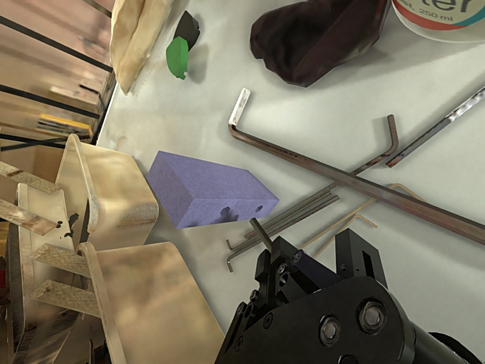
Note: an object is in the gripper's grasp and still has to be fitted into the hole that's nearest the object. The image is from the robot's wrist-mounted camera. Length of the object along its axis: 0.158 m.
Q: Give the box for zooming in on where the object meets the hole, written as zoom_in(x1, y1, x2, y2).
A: zoom_in(210, 180, 310, 280)
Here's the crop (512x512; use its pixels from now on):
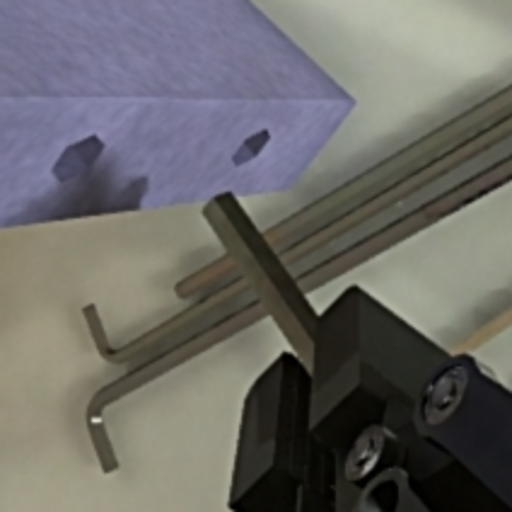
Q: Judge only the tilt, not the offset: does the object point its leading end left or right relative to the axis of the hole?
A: right
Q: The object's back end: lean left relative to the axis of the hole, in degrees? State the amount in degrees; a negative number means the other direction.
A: 6
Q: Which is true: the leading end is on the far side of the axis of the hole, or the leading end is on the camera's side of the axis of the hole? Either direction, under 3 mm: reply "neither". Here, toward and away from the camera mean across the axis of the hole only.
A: far side
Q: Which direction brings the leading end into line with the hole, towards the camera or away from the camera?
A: towards
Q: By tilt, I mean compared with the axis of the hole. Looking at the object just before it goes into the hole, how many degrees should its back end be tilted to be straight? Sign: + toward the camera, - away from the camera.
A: -4°
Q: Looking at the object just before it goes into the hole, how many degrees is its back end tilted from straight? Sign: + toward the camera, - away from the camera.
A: +4°
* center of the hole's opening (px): (78,158)
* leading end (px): (216,202)
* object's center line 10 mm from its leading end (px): (261,267)
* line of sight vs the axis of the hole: 62°
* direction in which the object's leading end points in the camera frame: [-0.50, -0.65, 0.57]
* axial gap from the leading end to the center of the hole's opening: 13.5 mm
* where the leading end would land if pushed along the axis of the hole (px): (152,129)
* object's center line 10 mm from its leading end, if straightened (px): (269,262)
